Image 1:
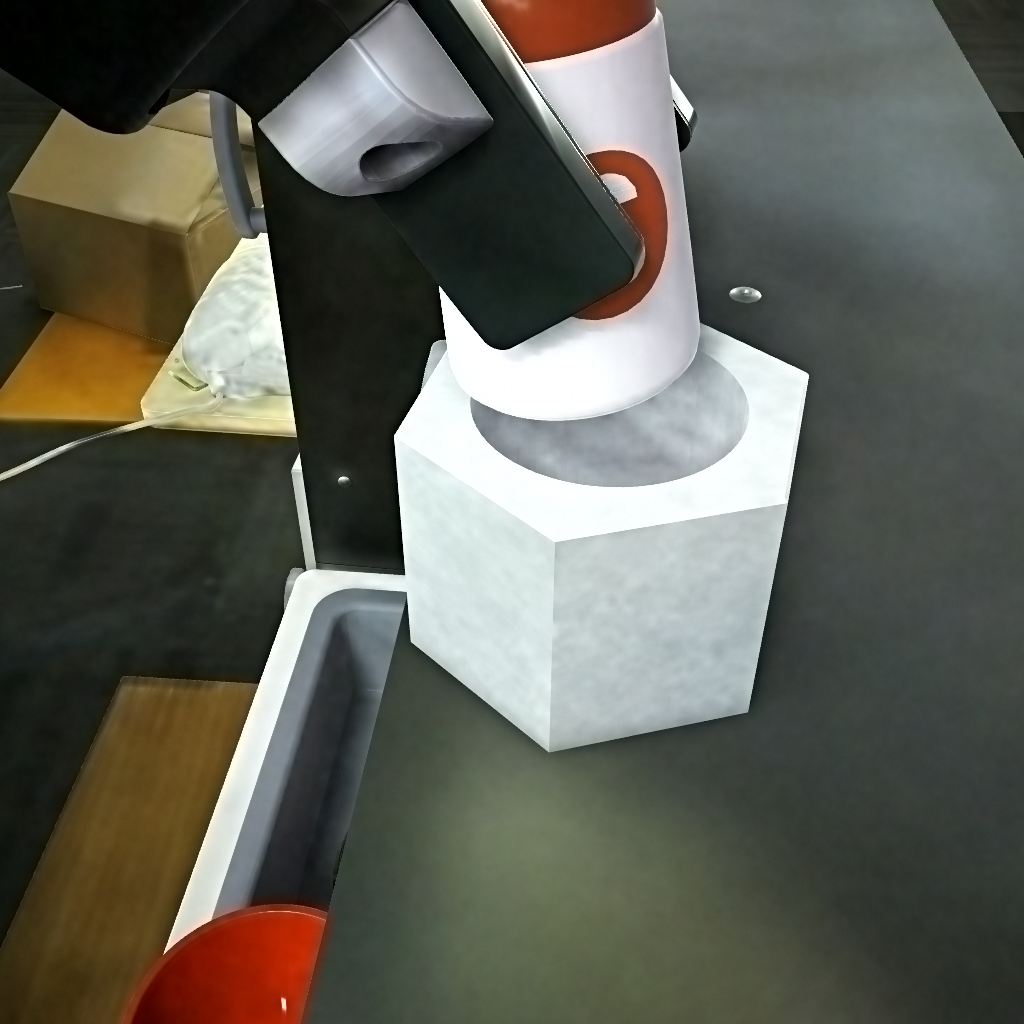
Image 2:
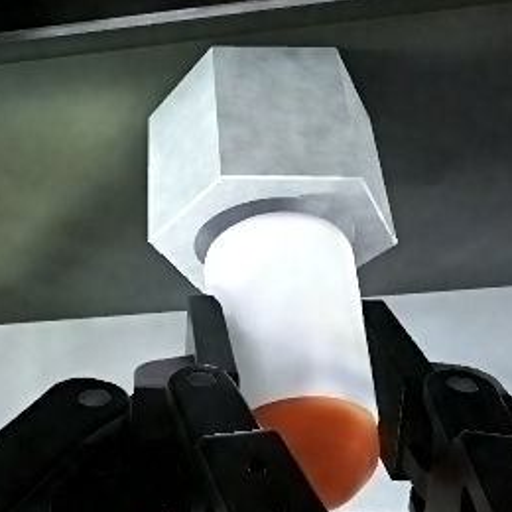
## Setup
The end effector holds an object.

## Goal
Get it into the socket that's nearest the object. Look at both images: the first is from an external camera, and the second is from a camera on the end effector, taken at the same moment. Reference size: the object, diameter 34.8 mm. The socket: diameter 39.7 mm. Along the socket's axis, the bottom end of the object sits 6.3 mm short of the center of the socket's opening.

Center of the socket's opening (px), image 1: (608, 401)
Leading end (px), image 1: (575, 360)
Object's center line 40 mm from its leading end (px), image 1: (540, 72)
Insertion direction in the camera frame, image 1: [0.00, 0.77, 0.64]
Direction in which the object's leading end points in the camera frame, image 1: [0.14, 0.79, 0.60]
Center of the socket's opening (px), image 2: (273, 243)
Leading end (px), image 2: (276, 254)
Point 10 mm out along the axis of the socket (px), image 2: (277, 278)
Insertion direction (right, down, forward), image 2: [0.00, -0.83, 0.56]
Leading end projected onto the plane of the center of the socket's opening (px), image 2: (273, 232)
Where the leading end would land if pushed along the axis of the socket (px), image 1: (574, 398)
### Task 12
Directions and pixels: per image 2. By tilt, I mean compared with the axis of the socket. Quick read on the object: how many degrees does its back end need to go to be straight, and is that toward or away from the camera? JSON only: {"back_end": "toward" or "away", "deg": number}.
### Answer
{"back_end": "away", "deg": 8}
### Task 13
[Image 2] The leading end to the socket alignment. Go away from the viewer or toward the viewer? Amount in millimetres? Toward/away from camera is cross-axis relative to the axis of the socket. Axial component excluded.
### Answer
Away, 5.0 mm
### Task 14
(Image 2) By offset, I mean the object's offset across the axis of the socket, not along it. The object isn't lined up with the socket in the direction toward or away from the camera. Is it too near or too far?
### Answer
Too near
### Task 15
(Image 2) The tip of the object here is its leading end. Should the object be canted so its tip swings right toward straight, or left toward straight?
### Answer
Right
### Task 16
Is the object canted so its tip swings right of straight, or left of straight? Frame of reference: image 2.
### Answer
Left
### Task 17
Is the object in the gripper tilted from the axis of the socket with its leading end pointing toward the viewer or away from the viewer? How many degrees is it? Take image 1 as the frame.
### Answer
Toward, 2°
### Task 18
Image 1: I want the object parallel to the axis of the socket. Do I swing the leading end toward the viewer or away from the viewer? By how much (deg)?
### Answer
Away, 2°
